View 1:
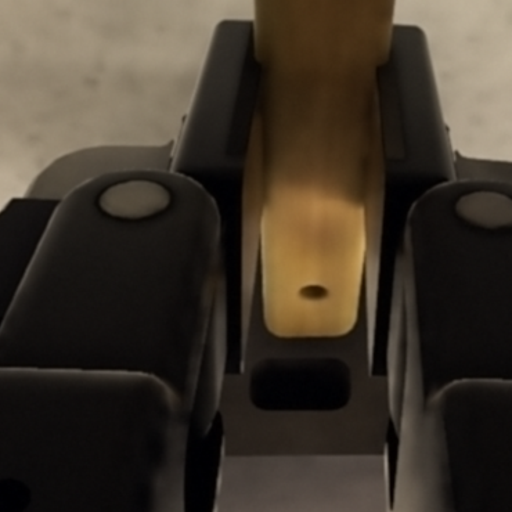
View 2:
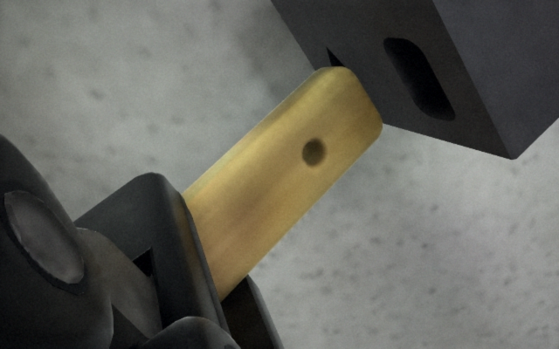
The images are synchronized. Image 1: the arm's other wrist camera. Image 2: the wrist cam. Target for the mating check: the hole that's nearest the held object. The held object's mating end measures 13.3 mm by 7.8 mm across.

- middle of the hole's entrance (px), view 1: (300, 383)
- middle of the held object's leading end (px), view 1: (309, 319)
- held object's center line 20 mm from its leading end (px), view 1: (313, 238)
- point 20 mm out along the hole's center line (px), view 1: (300, 293)
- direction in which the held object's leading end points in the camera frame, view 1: [-0.06, 0.66, 0.75]
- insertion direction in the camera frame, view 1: [-0.04, 0.76, 0.65]
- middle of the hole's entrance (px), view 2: (419, 80)
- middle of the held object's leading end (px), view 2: (358, 93)
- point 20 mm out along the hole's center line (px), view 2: (315, 173)
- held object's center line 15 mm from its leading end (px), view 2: (289, 160)
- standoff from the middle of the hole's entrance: 5.9 mm
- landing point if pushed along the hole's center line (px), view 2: (386, 69)
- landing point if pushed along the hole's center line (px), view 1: (309, 344)
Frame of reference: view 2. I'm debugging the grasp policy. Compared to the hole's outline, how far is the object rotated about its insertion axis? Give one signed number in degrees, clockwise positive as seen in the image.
-2°
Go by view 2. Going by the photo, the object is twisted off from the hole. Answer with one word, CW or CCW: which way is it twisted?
CCW
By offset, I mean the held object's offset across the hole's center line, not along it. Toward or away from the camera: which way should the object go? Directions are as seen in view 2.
Toward the camera
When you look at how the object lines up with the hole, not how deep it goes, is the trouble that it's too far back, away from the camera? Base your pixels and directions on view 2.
Yes
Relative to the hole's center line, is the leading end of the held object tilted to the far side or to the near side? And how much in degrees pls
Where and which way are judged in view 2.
7° to the far side
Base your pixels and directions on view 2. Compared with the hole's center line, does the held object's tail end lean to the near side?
yes
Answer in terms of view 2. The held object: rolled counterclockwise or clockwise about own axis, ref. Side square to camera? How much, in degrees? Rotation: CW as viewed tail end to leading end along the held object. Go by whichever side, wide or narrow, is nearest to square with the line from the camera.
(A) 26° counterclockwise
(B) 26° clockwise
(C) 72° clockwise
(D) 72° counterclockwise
B
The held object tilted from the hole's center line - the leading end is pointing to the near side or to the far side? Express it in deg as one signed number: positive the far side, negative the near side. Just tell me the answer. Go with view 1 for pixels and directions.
7
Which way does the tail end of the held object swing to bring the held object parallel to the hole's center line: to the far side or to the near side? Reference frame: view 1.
far side
